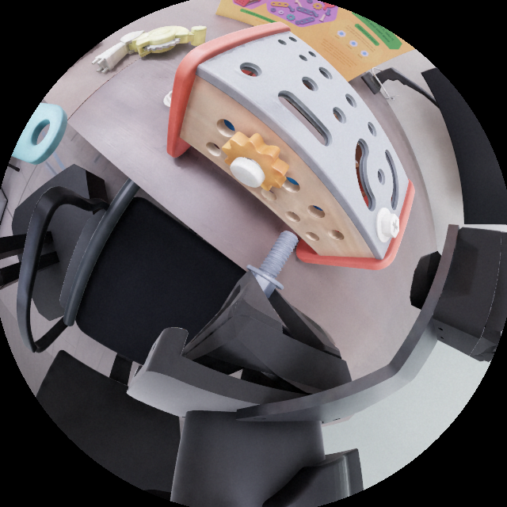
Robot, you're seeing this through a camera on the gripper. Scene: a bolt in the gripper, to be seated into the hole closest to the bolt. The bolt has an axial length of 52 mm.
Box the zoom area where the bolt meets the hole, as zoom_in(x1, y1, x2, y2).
zoom_in(240, 170, 380, 310)
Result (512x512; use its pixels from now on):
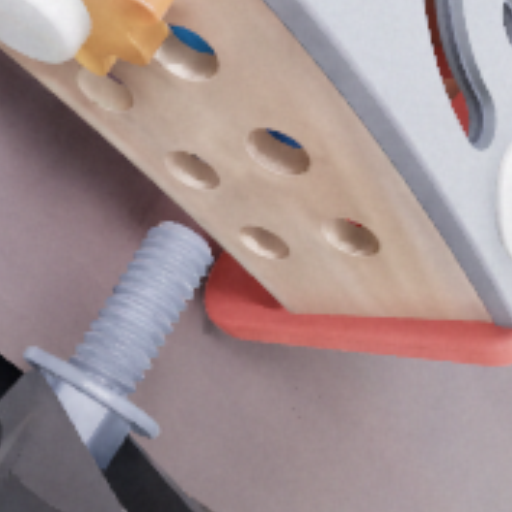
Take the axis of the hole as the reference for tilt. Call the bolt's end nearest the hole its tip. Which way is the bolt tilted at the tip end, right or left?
Right
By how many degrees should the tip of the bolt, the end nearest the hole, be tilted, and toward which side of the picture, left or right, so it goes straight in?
3° to the left
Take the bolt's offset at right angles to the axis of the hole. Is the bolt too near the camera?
Yes
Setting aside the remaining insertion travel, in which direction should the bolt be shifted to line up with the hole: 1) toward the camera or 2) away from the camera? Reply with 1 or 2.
2
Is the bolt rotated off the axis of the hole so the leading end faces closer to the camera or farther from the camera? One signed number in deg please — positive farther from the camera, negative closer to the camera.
-4
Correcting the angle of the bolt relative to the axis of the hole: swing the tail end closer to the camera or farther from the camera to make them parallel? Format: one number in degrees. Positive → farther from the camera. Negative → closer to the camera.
-4
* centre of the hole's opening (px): (277, 152)
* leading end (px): (187, 239)
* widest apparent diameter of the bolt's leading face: 65 px
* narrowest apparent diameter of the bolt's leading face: 22 px
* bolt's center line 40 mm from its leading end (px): (93, 394)
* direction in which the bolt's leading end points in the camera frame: [0.54, -0.83, 0.16]
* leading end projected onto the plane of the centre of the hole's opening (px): (245, 128)
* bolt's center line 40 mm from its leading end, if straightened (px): (101, 398)
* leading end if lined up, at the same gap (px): (223, 265)
